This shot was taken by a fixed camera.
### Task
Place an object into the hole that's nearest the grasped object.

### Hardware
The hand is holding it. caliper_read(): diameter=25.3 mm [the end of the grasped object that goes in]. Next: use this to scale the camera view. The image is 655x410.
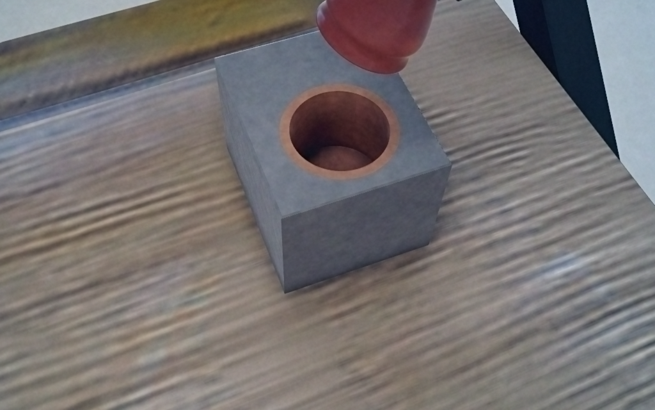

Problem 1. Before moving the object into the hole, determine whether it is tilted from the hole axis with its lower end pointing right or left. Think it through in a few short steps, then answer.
Lower end at [361, 38]
10 mm back along its center line: [382, 6]
If it were straight, that would be at [364, 6]
The difference has a component of 18.2 px right
At about 4.41 px/mm, that's 18.2 / 4.41 = 4.1 mm
Its top leans asin(4.1 / 10) = 24° that way, so its lower end points left
Answer: Left

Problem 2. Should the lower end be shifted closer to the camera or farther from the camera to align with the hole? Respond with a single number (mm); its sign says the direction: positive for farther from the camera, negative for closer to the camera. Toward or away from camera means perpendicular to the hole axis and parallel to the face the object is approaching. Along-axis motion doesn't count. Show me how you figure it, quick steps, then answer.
Lower end at [361, 38], hole at [339, 129]
Gap along the axis ≈ 35.8 mm
Pushed straight in, it lands at [352, 132]
Its miss has a component of 1.4 px closer to the camera
Scale that way ≈ 2.84 px/mm
Offset = 1.4 / 2.84 = 0.5 mm
Answer: 0.5

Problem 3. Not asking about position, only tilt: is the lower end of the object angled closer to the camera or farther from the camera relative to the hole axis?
Closer
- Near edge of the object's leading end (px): [362, 72]
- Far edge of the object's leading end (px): [359, 8]
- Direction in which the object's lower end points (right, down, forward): [-0.45, 0.58, 0.68]
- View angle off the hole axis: 38°
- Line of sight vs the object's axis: 59°
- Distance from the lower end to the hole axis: 3.7 mm
